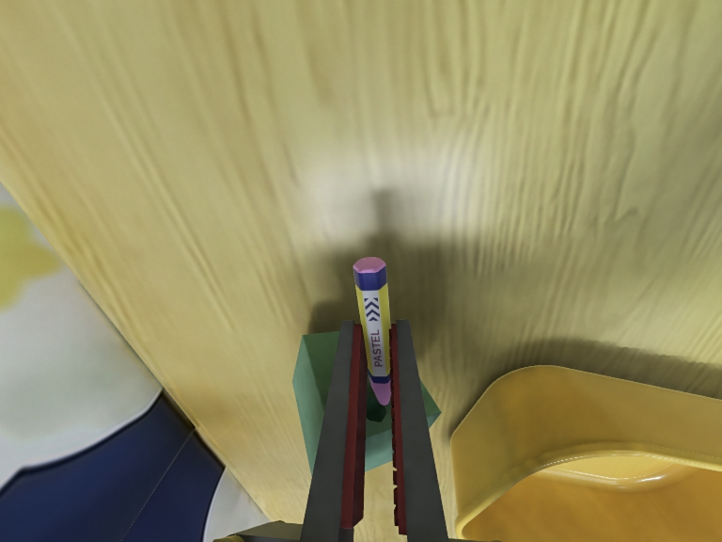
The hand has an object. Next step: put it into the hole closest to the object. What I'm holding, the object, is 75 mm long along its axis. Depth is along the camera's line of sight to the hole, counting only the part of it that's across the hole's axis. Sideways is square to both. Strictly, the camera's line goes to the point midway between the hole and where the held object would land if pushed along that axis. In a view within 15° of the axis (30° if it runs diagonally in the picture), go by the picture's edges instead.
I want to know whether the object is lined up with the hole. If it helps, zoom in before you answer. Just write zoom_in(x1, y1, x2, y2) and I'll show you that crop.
zoom_in(340, 330, 460, 450)
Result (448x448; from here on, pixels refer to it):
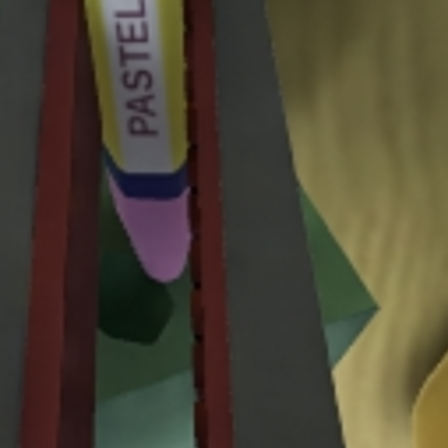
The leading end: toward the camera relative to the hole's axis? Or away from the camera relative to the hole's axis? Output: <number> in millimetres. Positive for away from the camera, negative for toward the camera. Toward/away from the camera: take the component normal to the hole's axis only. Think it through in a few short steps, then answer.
Leading end at (164,264), hole at (128,296)
Gap along the axis ≈ 3.3 mm
Pushed straight in, it lands at (156,279)
Its miss has a component of 30.6 px away from the camera
Scale that way ≈ 6.77 px/mm
Offset = 30.6 / 6.77 = 4.5 mm
Answer: +4.5
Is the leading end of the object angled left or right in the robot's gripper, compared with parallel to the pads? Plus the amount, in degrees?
0 degrees
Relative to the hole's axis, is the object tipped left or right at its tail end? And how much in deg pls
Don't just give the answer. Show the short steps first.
Leading end at (164,264)
30 mm back along its center line: (146,98)
If it were straight, that would be at (247,111)
The difference has a component of 94.9 px left
At about 9.11 px/mm, that's 94.9 / 9.11 = 10.4 mm
Its tail end leans asin(10.4 / 30) = 20° that way, so its leading end points right
Answer: left, 20 degrees
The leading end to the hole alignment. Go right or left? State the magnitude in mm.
left, 2.0 mm
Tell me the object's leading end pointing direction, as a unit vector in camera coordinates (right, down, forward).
[0.11, 0.88, 0.47]
